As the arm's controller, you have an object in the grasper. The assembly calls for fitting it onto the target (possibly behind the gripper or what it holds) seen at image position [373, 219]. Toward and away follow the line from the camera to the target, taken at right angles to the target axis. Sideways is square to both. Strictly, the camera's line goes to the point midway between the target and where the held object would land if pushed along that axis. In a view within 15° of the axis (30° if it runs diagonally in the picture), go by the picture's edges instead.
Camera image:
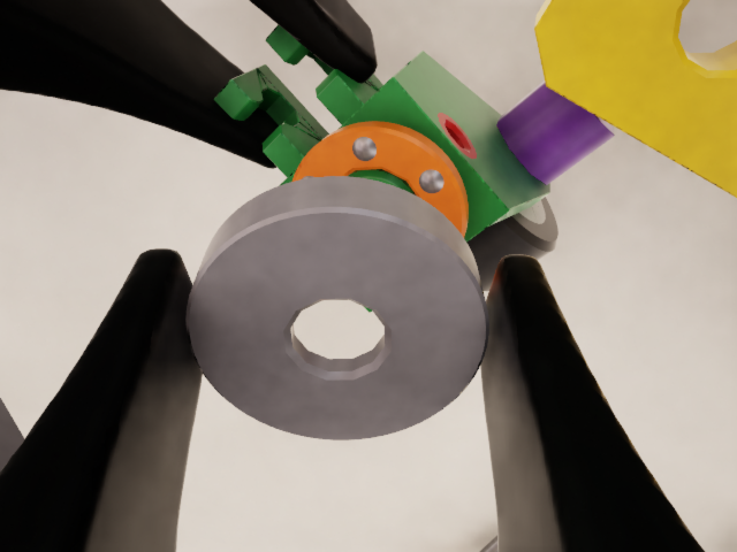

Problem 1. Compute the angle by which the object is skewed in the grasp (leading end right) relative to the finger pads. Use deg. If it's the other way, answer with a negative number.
0
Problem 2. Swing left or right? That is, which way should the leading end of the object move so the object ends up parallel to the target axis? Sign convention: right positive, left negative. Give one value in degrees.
16
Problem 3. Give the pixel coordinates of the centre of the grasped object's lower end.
(340, 300)
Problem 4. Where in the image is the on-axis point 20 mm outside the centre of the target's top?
(348, 258)
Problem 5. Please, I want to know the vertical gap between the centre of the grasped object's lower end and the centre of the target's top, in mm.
36
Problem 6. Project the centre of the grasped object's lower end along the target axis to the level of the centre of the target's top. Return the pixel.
(386, 221)
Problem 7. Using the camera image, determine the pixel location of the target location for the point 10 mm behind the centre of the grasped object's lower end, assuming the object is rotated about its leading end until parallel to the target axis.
(322, 331)
